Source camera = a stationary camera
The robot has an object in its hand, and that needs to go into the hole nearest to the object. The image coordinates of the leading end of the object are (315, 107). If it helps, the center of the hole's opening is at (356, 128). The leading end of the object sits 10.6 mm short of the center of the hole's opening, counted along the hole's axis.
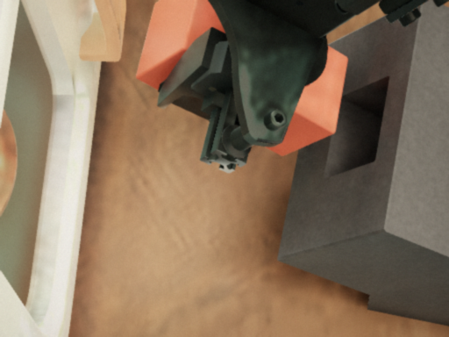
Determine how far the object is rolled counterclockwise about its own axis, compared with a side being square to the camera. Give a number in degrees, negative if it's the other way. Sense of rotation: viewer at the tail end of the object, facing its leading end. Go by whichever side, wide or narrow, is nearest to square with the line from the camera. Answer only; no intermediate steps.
35.1
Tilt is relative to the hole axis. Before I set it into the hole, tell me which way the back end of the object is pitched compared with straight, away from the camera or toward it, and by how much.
Toward the camera by 2.3°
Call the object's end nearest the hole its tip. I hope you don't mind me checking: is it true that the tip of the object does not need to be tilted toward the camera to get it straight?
No
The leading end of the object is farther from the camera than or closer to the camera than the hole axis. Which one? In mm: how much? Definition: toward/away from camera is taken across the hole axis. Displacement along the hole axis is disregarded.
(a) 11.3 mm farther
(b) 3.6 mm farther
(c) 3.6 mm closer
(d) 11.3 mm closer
a
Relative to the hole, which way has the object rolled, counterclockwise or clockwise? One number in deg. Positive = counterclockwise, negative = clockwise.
5.7
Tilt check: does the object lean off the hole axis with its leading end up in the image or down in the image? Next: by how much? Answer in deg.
4.9 degrees down
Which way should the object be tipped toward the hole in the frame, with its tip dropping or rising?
rising
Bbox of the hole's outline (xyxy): [323, 75, 389, 179]
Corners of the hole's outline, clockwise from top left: (338, 97), (389, 75), (375, 161), (323, 179)
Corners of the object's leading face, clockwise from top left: (296, 83), (349, 57), (336, 133), (282, 157)
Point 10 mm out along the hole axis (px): (331, 117)
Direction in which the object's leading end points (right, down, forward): [0.79, 0.40, 0.46]
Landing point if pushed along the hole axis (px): (341, 119)
